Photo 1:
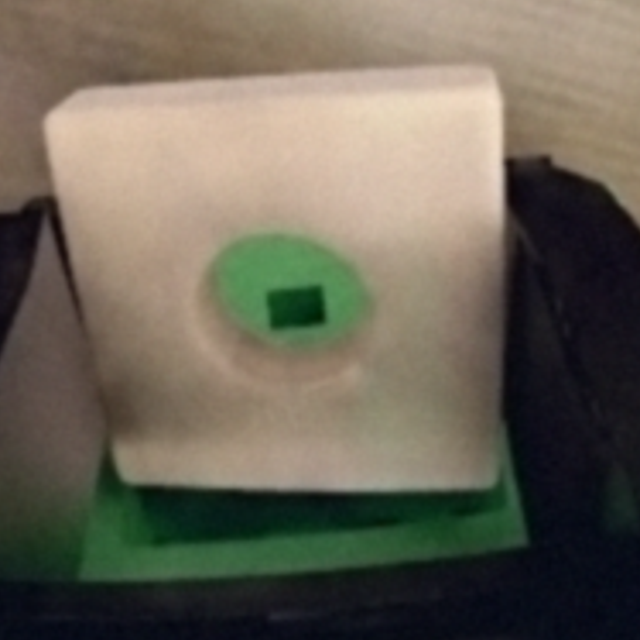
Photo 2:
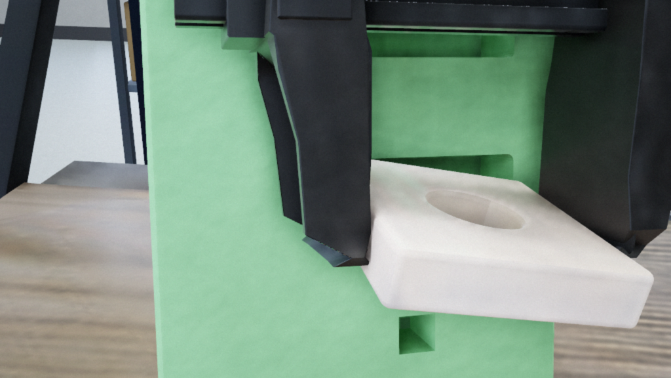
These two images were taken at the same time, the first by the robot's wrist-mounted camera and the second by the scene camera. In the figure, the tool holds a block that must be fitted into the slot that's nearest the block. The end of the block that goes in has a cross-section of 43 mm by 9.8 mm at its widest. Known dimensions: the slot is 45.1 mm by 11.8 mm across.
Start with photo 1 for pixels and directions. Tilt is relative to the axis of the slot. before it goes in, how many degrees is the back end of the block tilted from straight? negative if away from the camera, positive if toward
-14°

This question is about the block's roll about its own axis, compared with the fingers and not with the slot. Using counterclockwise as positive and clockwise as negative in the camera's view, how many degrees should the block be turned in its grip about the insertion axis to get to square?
+10°

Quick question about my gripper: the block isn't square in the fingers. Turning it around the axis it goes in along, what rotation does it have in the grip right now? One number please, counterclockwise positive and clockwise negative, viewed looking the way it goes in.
-10°

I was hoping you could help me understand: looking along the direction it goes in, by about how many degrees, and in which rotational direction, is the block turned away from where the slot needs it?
10° clockwise

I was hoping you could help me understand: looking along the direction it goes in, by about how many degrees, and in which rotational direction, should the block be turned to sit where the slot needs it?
10° counterclockwise
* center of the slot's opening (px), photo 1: (310, 492)
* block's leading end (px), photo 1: (307, 467)
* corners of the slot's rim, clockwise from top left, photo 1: (125, 467), (490, 431), (511, 508), (117, 547)
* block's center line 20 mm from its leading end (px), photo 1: (289, 315)
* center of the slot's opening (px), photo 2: (416, 185)
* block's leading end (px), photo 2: (423, 188)
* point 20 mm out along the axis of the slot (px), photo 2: (454, 195)
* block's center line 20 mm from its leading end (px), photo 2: (462, 227)
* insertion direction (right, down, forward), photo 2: [-0.23, -0.10, 0.97]
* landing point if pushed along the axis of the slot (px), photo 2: (416, 186)
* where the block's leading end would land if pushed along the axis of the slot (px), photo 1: (310, 490)

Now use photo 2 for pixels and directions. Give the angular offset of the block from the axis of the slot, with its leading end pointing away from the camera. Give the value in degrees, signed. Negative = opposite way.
-4

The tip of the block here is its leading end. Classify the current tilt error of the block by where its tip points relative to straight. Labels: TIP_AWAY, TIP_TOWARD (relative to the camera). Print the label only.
TIP_TOWARD
